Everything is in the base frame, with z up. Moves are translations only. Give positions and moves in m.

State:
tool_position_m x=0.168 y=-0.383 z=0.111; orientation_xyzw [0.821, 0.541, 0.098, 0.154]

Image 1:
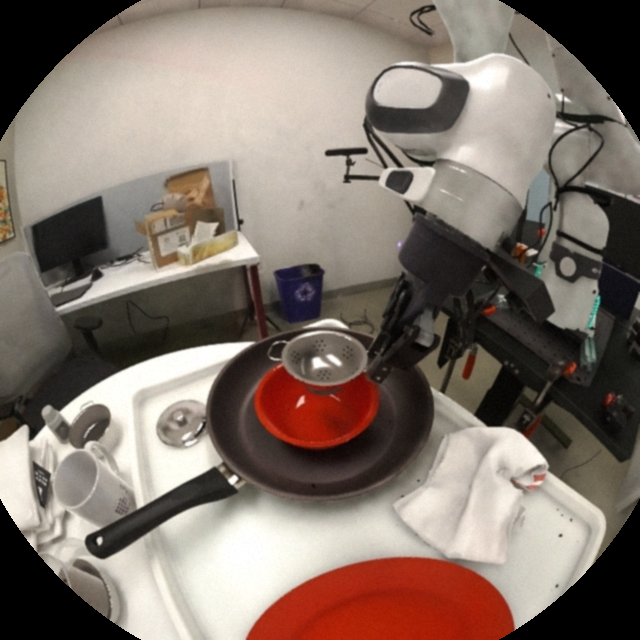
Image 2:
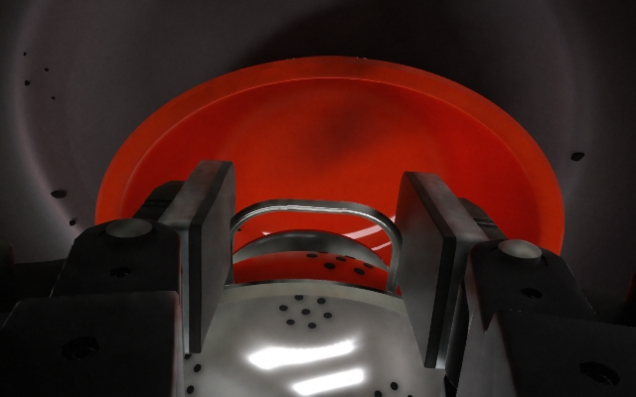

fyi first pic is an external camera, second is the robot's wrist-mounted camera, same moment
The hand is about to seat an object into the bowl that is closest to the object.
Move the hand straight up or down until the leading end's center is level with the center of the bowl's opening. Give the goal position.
x=0.168 y=-0.383 z=0.091
